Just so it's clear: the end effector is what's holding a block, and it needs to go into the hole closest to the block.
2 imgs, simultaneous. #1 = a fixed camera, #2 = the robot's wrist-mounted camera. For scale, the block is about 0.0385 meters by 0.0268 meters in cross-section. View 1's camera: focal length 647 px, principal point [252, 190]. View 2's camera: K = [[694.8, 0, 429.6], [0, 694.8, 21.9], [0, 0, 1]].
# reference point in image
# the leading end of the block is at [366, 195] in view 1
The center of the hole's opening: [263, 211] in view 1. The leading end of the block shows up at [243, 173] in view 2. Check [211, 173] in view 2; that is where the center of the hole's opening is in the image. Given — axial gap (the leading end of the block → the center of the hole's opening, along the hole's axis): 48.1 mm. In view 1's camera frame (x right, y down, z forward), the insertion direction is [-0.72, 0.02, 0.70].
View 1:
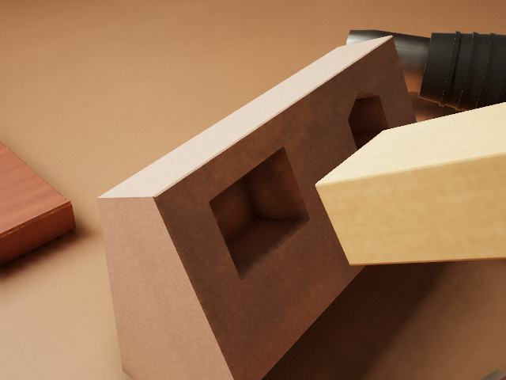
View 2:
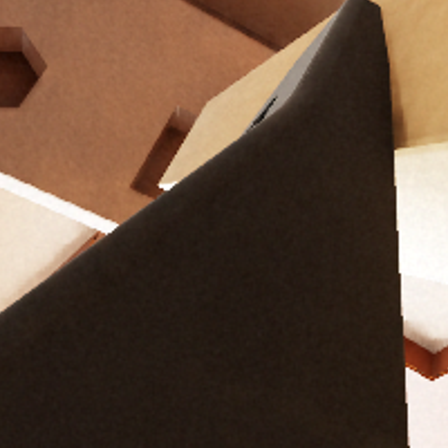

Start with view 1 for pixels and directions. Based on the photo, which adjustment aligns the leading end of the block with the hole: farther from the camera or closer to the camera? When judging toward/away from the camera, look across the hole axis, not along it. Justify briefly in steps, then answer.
View 1: leading end at [366, 195], hole at [263, 211]
View 2: leading end at [243, 173], hole at [211, 173]
Let g be the gap along the axis, d the offset away from view 1's camera, and s the offset downward in view 1
s ≈ -5.0 mm
In view 1 it looks 31.3 mm out along the axis: 0.73 g + 0.69 d + 0.01 s = 31.3
In view 2 it looks 5.4 mm across the axis (down is positive): -1.0 d - 0.01 s = 5.4
Solving: g = 48.0 mm, d = -5.4 mm
Final answer: farther
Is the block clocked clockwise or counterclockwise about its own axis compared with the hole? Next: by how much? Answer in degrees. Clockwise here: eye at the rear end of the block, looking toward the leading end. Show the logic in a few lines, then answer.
Across its leading end, its midline runs from [350, 155] to [382, 233]
Matched to the hole, that would run from [349, 156] to [383, 233]
So it's rolled about 1° clockwise
Final answer: clockwise, 1 degree
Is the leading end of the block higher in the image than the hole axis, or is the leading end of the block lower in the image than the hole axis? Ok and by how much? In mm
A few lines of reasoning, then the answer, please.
Leading end at [366, 195], hole at [263, 211]
Gap along the axis ≈ 48.1 mm
Pushed straight in, it lands at [253, 197]
Its miss has a component of 13.9 px up in the image
Scale that way ≈ 2.8 px/mm
Offset = 13.9 / 2.8 = 5.0 mm
Final answer: higher, 5.0 mm
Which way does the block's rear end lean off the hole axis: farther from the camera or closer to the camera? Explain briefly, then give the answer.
If it were straight, the block would be seen about 56° from end-on
It's seen about 52° from end-on
Its rear end leans 56 - 52 = 4° closer to the camera, so its leading end points farther from the camera
Final answer: closer
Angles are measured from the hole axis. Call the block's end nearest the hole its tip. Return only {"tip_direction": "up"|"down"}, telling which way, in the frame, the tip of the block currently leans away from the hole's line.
{"tip_direction": "down"}
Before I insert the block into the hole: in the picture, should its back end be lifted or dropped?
Dropped
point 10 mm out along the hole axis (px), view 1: [284, 211]
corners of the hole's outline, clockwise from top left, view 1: [208, 201], [283, 145], [310, 219], [241, 281]
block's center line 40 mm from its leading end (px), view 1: [489, 177]
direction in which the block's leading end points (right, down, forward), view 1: [-0.66, 0.12, 0.74]
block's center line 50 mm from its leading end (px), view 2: [290, 166]
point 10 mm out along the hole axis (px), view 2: [217, 168]
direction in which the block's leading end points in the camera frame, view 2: [-0.45, 0.22, 0.87]
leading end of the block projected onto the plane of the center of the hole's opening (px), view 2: [207, 194]
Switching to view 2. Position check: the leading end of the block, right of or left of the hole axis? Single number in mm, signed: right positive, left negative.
-0.4
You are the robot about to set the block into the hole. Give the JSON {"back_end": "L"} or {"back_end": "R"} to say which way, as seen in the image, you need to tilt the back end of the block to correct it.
{"back_end": "R"}
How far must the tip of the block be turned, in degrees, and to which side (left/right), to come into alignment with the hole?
2 degrees, left
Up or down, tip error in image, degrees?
Up 7°
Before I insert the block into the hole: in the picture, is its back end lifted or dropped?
Dropped
